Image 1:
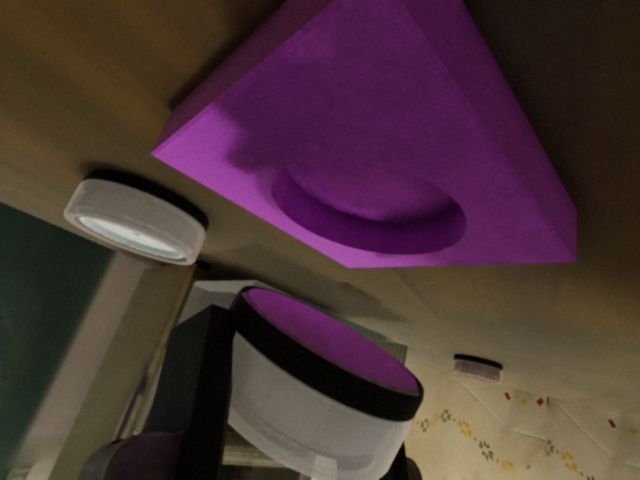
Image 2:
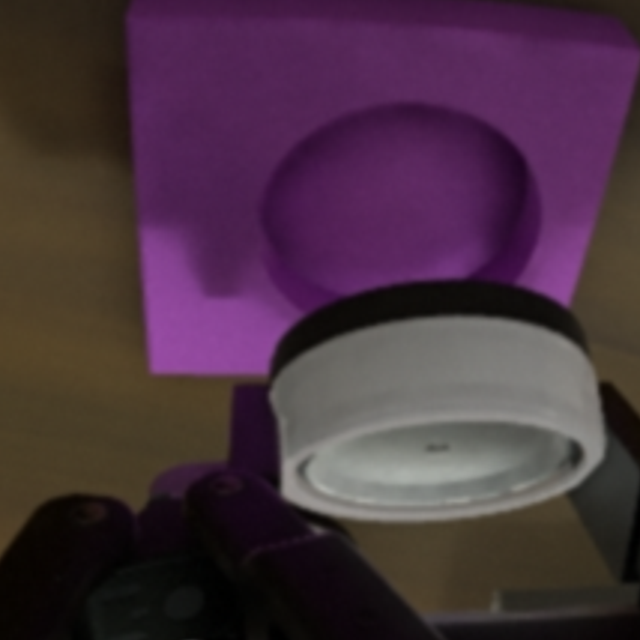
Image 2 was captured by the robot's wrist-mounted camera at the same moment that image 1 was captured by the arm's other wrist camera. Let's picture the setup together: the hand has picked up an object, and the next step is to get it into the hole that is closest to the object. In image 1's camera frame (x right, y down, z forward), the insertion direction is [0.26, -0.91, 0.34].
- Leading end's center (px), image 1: (331, 332)
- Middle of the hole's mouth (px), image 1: (363, 216)
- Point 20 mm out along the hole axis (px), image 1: (348, 276)
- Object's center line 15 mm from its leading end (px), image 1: (307, 379)
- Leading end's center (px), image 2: (428, 357)
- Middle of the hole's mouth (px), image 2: (400, 230)
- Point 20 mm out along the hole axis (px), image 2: (412, 289)
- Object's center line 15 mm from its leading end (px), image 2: (435, 433)
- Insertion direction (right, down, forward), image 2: [-0.03, -0.76, 0.65]
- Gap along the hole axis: 0.037 m
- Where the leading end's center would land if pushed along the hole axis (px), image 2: (405, 239)
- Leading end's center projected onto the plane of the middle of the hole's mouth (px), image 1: (359, 219)
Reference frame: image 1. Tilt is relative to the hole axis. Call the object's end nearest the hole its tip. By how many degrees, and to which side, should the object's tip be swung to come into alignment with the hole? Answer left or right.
14 degrees, left
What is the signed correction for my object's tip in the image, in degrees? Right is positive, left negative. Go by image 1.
-14°
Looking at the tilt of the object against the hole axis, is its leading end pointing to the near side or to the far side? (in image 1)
Near side
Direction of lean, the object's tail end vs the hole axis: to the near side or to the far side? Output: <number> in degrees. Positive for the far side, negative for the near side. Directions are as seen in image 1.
16
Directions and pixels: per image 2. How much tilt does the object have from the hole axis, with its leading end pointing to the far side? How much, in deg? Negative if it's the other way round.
-21
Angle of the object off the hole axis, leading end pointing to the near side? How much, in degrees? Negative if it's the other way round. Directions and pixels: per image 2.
21
